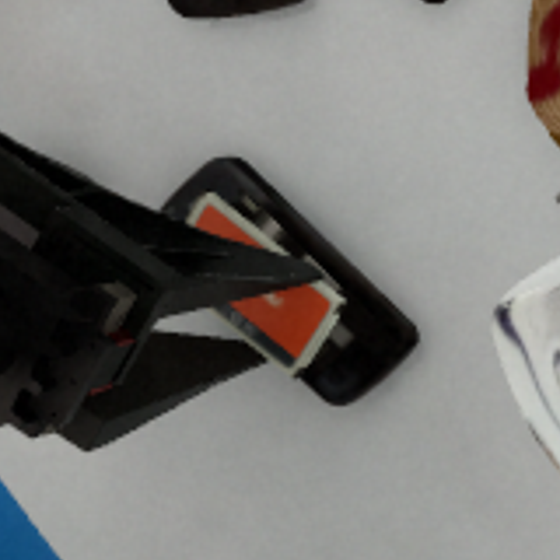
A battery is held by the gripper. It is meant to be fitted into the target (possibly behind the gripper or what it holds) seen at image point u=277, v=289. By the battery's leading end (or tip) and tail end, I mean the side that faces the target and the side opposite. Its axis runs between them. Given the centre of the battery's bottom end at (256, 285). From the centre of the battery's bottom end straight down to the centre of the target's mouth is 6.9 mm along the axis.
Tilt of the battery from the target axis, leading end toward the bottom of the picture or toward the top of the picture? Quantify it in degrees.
down, 4°

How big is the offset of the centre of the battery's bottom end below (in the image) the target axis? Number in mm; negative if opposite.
-4.8

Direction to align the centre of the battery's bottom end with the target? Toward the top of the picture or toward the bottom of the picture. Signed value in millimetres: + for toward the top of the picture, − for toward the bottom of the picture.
-4.8

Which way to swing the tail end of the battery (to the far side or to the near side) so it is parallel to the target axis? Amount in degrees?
near side, 3°

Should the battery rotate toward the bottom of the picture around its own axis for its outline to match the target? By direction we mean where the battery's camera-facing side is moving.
yes

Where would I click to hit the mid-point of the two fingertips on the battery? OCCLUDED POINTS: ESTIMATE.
(274, 301)

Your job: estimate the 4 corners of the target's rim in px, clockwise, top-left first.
(242, 189), (377, 319), (311, 383), (177, 258)

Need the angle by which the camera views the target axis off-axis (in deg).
48°

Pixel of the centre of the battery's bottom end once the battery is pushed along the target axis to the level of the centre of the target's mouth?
(269, 281)
